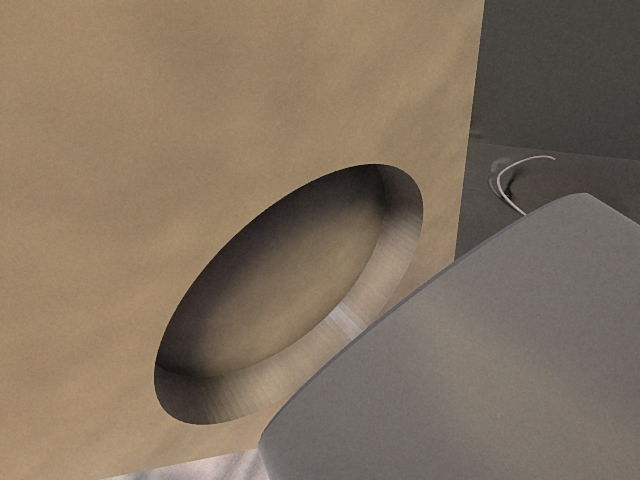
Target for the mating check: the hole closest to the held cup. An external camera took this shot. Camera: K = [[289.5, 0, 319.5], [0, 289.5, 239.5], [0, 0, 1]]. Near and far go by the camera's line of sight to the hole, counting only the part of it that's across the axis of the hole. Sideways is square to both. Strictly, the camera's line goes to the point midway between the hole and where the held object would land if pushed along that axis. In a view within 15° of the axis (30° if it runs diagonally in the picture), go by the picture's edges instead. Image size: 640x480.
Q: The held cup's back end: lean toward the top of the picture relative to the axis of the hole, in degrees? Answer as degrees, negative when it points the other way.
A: -10

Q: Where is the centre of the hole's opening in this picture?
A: (322, 308)

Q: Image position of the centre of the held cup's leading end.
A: (423, 336)

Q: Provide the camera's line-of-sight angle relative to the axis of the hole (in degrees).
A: 65°

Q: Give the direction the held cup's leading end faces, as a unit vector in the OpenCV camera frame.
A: [-0.51, -0.68, 0.53]

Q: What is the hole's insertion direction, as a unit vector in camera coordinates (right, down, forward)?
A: [-0.62, -0.54, 0.57]

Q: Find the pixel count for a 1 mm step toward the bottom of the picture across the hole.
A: 4.2

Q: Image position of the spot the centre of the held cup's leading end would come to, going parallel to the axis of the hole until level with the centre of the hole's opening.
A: (353, 275)

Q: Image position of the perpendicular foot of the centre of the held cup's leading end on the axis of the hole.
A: (386, 377)
